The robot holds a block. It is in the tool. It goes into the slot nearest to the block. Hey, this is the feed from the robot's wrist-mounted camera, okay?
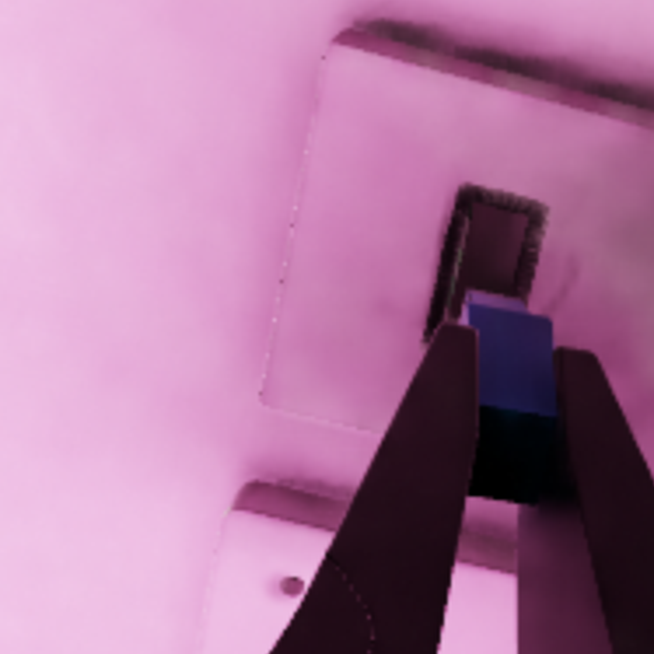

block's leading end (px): [476, 369]
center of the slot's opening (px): [482, 279]
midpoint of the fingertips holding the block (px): [499, 362]
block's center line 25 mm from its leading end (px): [502, 449]
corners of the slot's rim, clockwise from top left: [470, 200], [529, 215], [495, 355], [437, 340]
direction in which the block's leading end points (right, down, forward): [-0.22, -0.32, 0.92]
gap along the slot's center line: 20 mm
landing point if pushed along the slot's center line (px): [496, 307]
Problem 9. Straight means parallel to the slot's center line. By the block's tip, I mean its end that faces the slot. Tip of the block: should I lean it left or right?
Right.
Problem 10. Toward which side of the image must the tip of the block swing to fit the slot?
Right
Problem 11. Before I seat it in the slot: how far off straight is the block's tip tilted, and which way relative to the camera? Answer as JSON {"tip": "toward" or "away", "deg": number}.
{"tip": "away", "deg": 7.6}
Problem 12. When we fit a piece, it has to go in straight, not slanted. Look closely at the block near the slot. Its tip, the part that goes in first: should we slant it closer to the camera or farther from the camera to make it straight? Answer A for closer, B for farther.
A
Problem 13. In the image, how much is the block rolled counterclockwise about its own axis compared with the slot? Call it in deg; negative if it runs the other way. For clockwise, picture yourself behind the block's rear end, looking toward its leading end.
-0.3
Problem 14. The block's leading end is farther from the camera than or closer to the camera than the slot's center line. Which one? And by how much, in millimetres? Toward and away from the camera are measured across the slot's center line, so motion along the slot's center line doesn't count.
farther, 3 mm
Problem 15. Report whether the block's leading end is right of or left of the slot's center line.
right
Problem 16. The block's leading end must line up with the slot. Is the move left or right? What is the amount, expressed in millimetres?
left, 3 mm
